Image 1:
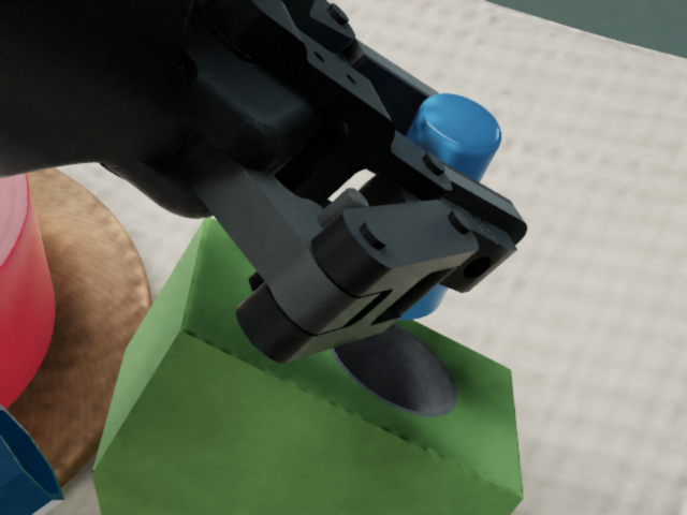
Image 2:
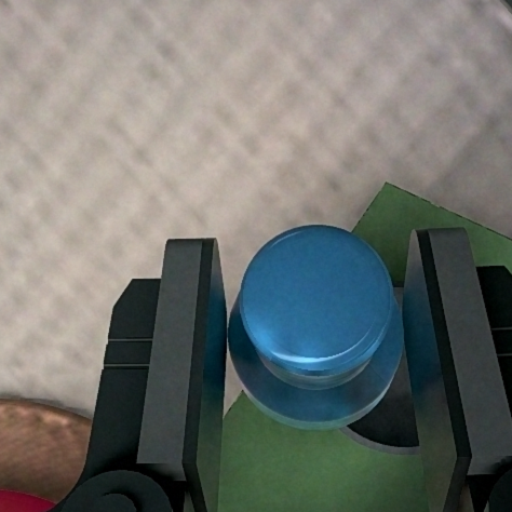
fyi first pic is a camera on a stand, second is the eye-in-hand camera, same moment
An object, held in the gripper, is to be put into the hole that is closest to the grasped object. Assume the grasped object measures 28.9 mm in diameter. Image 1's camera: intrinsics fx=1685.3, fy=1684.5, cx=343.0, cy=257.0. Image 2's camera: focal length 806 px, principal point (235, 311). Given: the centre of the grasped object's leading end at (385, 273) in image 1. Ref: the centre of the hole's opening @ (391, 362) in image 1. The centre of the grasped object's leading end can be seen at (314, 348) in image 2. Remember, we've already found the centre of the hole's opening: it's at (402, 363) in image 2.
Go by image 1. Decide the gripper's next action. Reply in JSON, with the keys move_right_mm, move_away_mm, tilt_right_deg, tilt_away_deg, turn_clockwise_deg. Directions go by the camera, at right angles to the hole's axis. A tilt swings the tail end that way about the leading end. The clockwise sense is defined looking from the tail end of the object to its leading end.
{"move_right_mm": 12.7, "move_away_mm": -8.8, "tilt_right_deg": 5, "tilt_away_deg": 14, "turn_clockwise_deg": 0}
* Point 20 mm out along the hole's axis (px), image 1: (437, 296)
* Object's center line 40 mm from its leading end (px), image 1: (450, 144)
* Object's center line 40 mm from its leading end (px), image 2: (315, 307)
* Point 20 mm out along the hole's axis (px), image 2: (403, 321)
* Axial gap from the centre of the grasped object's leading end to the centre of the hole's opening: 13 mm
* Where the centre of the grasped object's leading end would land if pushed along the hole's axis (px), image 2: (320, 373)
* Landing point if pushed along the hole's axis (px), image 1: (356, 315)
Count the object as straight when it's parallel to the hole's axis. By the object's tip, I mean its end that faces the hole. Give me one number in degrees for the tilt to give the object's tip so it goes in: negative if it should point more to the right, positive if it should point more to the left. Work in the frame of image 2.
-4°
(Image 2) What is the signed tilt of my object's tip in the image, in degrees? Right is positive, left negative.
-4°
